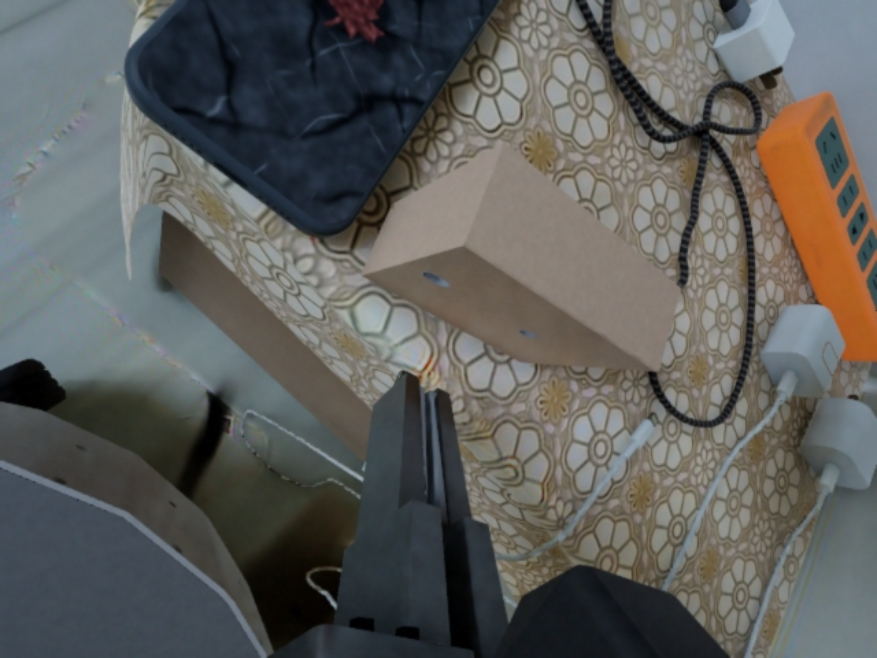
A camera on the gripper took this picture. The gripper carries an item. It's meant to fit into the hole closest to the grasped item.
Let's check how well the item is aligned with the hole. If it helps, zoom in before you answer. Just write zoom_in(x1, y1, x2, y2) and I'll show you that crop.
zoom_in(350, 260, 530, 440)
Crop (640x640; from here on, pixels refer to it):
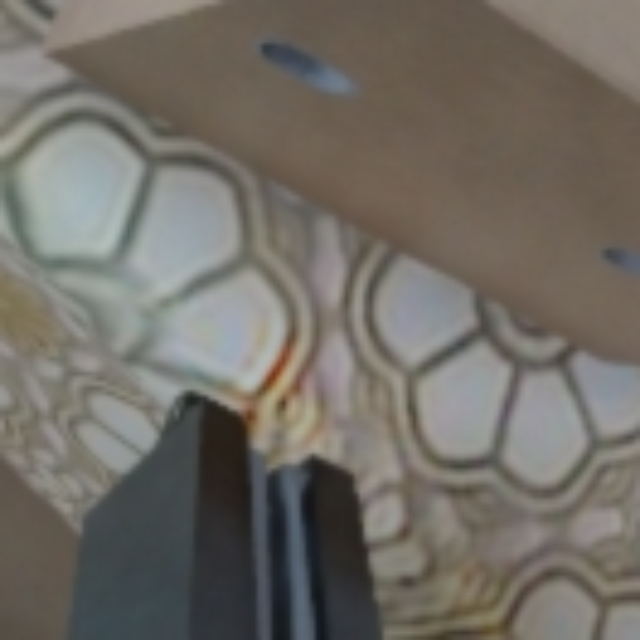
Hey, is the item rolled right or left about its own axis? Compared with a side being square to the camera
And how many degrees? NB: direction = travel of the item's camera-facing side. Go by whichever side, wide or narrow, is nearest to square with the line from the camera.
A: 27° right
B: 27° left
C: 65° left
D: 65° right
A
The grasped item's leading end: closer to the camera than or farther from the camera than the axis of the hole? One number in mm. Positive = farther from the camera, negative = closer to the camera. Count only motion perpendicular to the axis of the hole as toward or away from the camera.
5.1
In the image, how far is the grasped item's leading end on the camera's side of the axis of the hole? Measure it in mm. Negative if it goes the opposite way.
-5.1
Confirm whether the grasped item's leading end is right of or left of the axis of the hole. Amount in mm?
3.3 mm right
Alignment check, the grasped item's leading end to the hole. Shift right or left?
left
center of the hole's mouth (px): [305, 67]
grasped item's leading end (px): [215, 401]
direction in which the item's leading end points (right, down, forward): [0.37, -0.90, 0.23]
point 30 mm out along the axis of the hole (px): [173, 398]
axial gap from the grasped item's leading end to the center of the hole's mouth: 28.3 mm
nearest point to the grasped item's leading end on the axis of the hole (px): [181, 379]
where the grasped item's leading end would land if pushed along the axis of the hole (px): [334, 99]
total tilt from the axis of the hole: 1°
